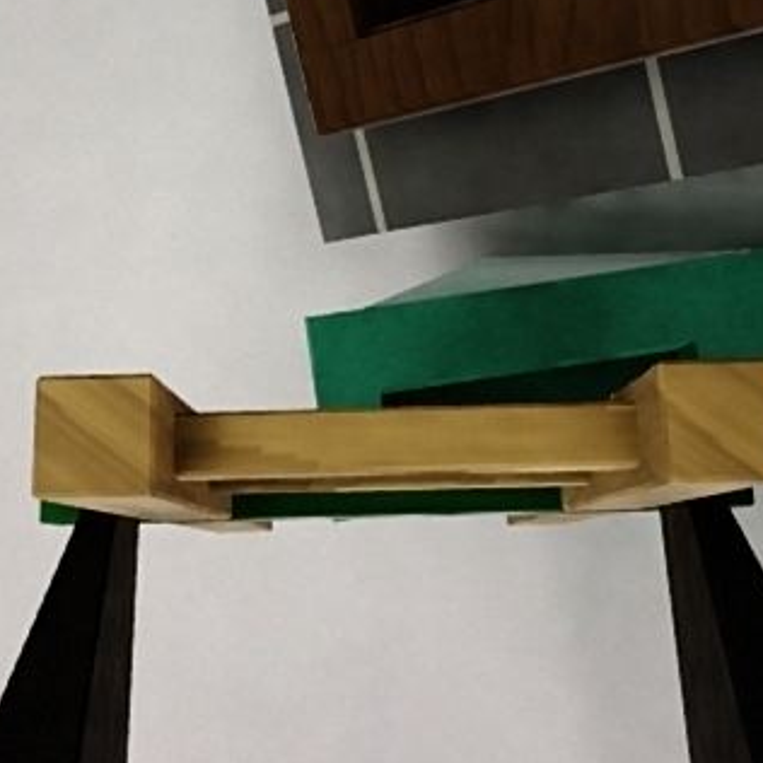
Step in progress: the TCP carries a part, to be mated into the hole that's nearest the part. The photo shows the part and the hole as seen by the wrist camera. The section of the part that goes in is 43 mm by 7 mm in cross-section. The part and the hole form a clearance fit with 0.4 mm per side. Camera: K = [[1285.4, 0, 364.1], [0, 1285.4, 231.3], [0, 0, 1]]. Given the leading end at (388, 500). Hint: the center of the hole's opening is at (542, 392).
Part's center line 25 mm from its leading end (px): (391, 489)

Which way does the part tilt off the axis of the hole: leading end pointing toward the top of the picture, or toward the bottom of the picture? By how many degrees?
Down, 2.7 degrees
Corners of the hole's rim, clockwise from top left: (379, 388), (695, 340), (706, 396), (388, 444)
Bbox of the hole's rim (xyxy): [379, 340, 706, 444]

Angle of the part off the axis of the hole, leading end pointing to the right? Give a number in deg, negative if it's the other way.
-0.3

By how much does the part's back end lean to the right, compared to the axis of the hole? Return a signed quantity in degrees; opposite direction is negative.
0.3

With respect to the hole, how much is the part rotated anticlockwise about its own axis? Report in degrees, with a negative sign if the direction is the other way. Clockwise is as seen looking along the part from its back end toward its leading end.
-7.1

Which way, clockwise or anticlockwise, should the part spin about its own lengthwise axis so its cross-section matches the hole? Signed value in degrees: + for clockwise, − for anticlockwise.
-7.1
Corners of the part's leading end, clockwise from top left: (217, 475), (559, 467), (562, 524), (216, 533)
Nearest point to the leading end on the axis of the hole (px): (554, 384)

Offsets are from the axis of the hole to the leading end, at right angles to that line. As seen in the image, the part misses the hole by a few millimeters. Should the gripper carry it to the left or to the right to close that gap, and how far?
To the right, 21 mm

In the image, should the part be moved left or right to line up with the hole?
Right

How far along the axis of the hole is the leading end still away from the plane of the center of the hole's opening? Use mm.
Unclear from nearly end-on: probably 0 to 18 mm. A side view would settle it.

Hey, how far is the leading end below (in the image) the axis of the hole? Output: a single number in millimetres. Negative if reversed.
14

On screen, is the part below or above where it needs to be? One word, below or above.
below
